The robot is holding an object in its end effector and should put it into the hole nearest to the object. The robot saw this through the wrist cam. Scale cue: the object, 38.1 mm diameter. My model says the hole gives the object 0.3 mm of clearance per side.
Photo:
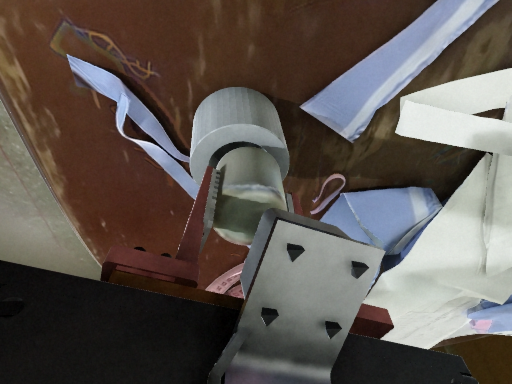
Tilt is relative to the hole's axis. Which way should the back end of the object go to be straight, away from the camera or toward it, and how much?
Away from the camera, 10.9 degrees.

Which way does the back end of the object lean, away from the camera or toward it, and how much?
Toward the camera, 10.9 degrees.

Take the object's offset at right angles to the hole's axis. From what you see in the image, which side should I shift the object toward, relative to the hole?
The left

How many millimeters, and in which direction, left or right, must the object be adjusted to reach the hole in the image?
4 mm, left

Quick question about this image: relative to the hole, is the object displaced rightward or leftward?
It's displaced rightward.

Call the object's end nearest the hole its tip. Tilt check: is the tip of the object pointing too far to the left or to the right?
right

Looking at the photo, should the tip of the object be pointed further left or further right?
It should be pointed further left.
